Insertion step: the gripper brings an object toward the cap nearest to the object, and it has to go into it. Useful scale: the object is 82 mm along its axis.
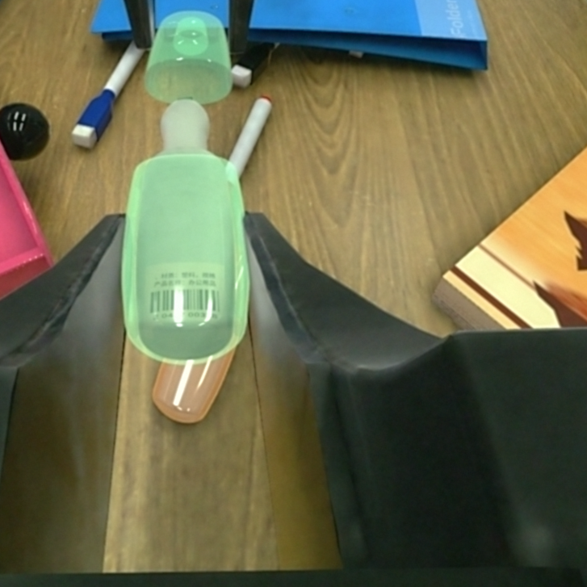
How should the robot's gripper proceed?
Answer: Tilt the object's tail end 2° to the left and 4° toward the viewer, pivoting on its leading end. Shift the object 2.1 mm toward the viewer. Then push it straight in.
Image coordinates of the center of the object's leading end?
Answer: (185, 97)
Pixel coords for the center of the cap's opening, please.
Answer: (188, 82)
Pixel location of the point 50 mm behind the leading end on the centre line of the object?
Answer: (185, 226)
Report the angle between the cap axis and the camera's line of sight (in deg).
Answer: 30°
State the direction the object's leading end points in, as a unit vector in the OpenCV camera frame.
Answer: [-0.01, -0.68, 0.73]
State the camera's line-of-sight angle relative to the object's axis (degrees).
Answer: 35°
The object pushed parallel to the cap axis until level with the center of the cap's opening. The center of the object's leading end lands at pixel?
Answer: (185, 88)
